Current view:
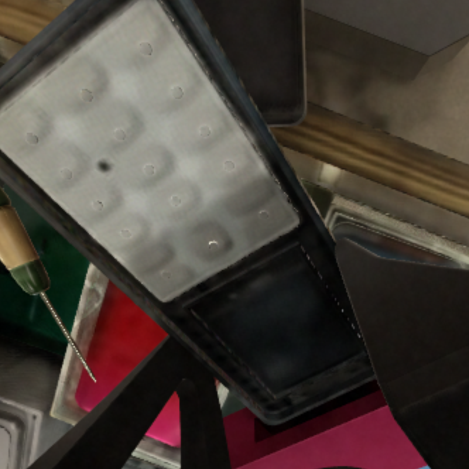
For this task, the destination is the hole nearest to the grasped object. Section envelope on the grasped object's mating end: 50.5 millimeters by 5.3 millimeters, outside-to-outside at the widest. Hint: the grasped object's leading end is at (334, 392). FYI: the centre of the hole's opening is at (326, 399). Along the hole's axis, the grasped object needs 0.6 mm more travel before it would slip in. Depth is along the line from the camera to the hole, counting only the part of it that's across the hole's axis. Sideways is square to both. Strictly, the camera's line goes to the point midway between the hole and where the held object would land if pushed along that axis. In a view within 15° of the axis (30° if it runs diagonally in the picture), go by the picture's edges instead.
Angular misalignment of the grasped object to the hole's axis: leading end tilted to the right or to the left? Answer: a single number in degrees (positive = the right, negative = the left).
1

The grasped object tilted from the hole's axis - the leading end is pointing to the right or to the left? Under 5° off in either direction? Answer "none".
none

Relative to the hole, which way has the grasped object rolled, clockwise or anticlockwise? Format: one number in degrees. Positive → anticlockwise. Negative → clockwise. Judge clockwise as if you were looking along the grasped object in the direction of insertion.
1

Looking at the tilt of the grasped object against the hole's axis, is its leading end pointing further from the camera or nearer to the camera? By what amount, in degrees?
0°

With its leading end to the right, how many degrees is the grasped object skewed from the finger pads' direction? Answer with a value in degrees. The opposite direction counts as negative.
1

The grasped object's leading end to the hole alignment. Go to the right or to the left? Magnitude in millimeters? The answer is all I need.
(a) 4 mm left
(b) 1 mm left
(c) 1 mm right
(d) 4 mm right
a

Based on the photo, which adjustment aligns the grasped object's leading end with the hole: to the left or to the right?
Left

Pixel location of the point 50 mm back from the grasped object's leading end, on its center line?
(246, 288)

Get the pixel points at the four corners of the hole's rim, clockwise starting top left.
(254, 418), (400, 353), (409, 377), (254, 443)

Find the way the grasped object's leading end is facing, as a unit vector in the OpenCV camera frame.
[0.48, 0.64, 0.60]

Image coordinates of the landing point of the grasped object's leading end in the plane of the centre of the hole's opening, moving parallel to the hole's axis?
(335, 393)

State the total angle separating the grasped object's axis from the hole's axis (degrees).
1°
